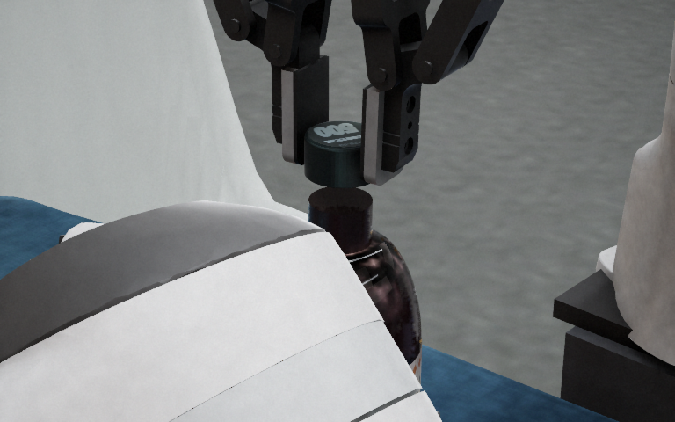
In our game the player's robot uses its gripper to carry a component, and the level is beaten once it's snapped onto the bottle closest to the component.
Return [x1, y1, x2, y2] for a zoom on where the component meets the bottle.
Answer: [270, 110, 410, 250]
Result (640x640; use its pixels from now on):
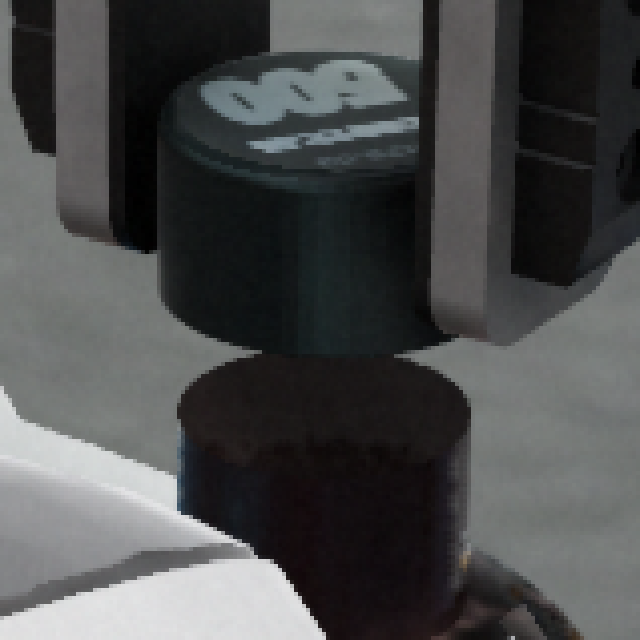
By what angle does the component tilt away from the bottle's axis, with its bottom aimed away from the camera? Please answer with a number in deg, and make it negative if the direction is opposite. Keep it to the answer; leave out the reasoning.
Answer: -1
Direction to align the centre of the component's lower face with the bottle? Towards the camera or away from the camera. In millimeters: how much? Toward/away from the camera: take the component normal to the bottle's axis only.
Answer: towards, 0.5 mm
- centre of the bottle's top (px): (324, 410)
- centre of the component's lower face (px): (330, 289)
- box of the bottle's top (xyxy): [178, 347, 471, 475]
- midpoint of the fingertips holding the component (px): (339, 181)
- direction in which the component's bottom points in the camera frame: [-0.01, 0.91, 0.42]
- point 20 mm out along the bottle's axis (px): (327, 187)
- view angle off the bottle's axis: 64°
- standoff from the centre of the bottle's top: 10.7 mm
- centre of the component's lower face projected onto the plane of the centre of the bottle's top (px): (328, 407)
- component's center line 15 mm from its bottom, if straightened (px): (332, 120)
